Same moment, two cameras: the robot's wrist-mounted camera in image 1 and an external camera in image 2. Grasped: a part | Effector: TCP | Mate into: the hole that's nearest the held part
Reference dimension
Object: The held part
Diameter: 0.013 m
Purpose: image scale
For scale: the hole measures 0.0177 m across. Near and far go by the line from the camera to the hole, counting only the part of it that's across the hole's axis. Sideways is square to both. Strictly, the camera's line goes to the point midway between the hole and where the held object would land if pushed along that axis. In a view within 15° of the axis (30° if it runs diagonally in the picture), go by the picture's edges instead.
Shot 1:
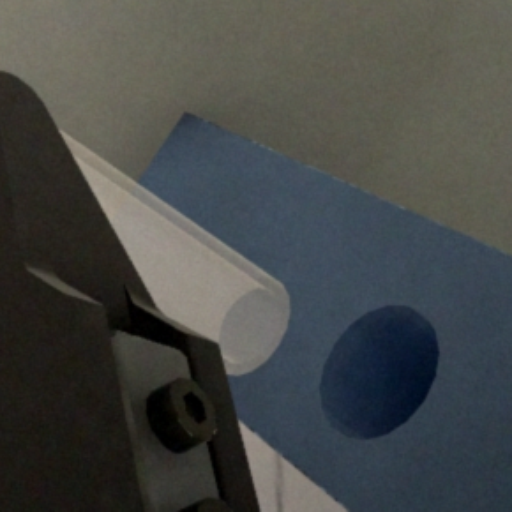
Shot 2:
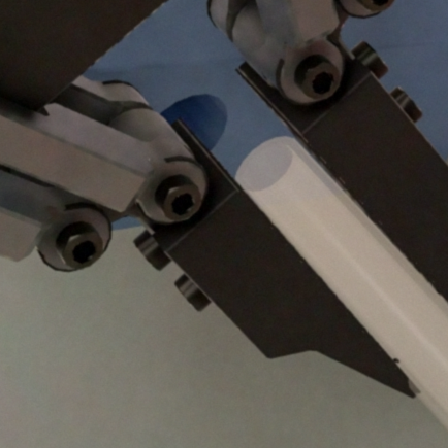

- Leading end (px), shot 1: (249, 325)
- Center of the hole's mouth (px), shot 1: (377, 370)
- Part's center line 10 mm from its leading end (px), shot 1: (191, 287)
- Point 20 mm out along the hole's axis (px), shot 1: (266, 291)
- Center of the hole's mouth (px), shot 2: (182, 136)
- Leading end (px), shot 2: (267, 167)
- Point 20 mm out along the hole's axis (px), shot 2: (248, 211)
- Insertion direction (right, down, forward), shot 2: [-0.60, -0.60, 0.53]
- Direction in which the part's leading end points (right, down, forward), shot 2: [-0.60, -0.59, 0.54]
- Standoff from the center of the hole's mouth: 15 mm
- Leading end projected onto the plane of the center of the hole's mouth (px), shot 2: (218, 112)
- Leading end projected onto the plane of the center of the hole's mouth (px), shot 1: (329, 382)

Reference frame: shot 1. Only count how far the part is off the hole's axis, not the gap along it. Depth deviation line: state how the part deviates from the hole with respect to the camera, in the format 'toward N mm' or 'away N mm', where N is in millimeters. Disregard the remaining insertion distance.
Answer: away 6 mm

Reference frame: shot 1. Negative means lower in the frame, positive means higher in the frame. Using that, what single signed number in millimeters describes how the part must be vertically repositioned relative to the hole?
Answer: +5 mm

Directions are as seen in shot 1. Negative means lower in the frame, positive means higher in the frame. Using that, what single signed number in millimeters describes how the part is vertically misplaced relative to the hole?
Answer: -5 mm
